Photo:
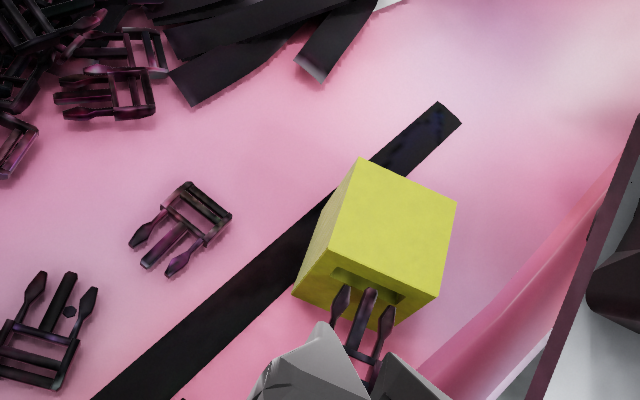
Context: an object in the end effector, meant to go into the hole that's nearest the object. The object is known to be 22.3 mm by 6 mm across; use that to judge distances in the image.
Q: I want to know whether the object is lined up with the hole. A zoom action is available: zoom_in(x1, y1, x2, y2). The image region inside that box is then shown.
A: zoom_in(290, 200, 450, 360)
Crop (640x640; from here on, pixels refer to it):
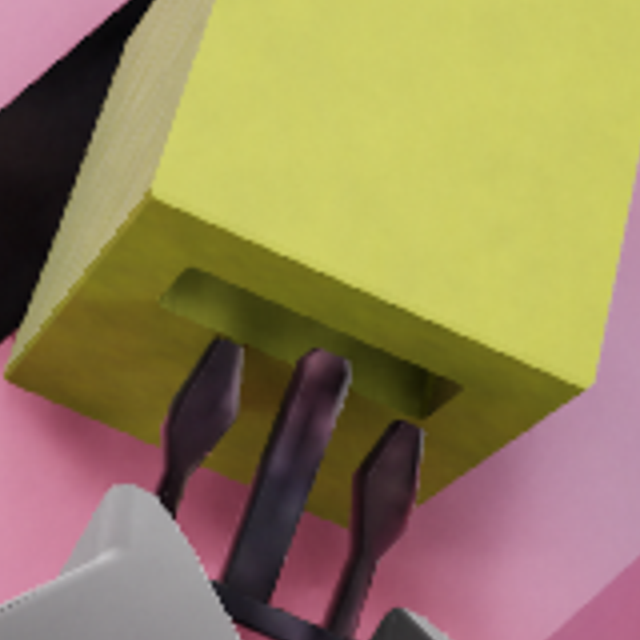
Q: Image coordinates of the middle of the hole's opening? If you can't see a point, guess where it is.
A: [308, 345]
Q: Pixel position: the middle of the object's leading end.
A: [329, 355]
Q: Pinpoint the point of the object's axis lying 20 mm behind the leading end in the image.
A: [242, 590]
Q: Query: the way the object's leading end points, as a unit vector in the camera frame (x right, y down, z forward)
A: [0.37, -0.88, 0.30]
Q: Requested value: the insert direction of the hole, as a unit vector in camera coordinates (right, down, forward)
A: [0.29, -0.78, 0.56]
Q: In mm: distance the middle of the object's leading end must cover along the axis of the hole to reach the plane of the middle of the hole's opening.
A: 1.2 mm
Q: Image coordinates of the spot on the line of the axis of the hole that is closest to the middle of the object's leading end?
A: [305, 357]
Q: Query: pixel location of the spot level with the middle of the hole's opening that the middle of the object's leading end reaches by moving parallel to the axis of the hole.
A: [332, 343]
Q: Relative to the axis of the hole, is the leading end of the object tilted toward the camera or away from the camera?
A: toward
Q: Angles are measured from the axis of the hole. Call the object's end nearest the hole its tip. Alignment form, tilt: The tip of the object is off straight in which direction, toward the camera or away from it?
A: The tip is off straight by 16° toward the camera.
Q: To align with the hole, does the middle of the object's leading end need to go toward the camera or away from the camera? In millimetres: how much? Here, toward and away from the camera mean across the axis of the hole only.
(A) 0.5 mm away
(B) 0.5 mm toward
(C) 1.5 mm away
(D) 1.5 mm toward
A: C
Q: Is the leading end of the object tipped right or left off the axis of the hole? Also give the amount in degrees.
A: right, 5 degrees
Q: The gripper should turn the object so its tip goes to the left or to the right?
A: So the tip goes to the left.
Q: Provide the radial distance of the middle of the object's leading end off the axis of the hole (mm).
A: 2.4 mm
